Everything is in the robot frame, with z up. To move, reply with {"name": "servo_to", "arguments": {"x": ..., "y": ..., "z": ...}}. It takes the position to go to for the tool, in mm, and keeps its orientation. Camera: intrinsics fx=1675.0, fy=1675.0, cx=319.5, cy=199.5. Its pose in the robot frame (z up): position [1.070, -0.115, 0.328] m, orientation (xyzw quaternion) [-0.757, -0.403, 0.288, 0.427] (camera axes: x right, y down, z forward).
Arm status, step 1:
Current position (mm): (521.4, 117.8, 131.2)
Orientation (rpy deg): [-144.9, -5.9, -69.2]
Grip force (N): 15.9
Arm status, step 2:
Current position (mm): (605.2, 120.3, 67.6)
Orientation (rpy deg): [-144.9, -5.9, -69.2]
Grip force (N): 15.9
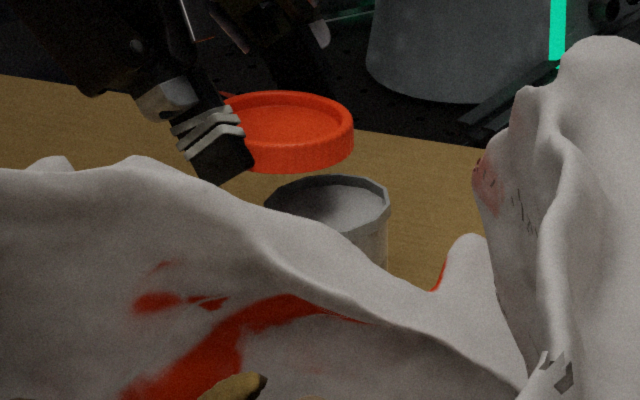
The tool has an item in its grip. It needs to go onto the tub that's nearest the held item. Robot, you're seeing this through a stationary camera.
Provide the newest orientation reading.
[-144.9, -5.9, -69.2]
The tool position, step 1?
(521.4, 117.8, 131.2)
